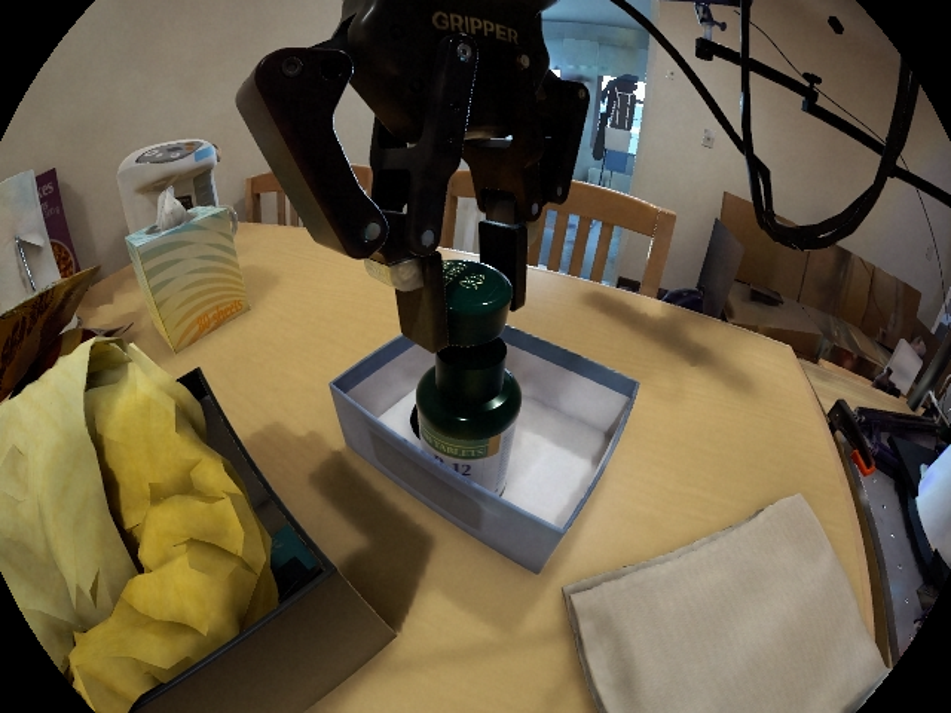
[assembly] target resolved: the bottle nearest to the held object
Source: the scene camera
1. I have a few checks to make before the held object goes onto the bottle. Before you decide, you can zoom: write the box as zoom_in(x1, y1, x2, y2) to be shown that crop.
zoom_in(370, 220, 540, 390)
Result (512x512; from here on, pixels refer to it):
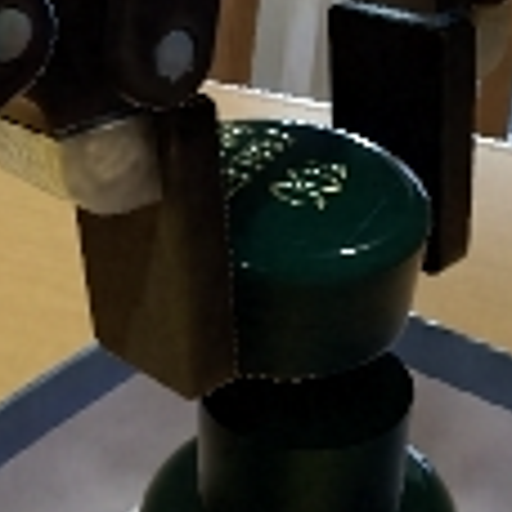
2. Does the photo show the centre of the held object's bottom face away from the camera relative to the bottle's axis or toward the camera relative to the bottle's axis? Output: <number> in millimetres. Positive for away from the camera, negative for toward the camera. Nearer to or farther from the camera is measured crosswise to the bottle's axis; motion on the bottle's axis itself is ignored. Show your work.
Leading end at (270, 289), bottle at (306, 382)
Gap along the axis ≈ 11.9 mm
Pushed straight on, it lands at (269, 359)
Its miss has a component of 22.0 px away from the camera
Scale that way ≈ 3.92 px/mm
Offset = 22.0 / 3.92 = 5.6 mm
So: 5.6
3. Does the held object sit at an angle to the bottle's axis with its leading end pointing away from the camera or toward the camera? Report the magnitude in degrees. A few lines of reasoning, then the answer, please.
Leading end at (270, 289)
10 mm back along its center line: (278, 231)
If it were straight, that would be at (272, 226)
The difference has a component of 3.5 px toward the camera
At about 3.35 px/mm, that's 3.5 / 3.35 = 1.0 mm
Its tail end leans asin(1.0 / 10) = 6° that way, so its leading end points away from the camera
So: away, 6°
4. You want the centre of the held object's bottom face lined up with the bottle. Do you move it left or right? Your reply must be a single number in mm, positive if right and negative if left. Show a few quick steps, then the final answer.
Leading end at (270, 289), bottle at (306, 382)
Gap along the axis ≈ 11.9 mm
Pushed straight on, it lands at (269, 359)
Its miss has a component of 37.8 px left
Scale that way ≈ 6.93 px/mm
Offset = 37.8 / 6.93 = 5.5 mm
So: 5.5
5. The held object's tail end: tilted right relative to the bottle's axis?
yes
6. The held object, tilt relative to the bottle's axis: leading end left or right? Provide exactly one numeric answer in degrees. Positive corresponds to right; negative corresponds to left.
-4
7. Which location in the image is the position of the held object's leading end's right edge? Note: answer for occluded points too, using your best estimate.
(409, 303)
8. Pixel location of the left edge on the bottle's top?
(196, 378)
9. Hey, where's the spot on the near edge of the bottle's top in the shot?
(305, 451)
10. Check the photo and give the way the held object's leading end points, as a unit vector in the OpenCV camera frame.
[-0.12, 0.73, 0.68]
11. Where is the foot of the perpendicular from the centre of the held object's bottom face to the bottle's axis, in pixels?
(309, 311)
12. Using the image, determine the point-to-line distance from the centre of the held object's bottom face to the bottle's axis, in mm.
7.8 mm
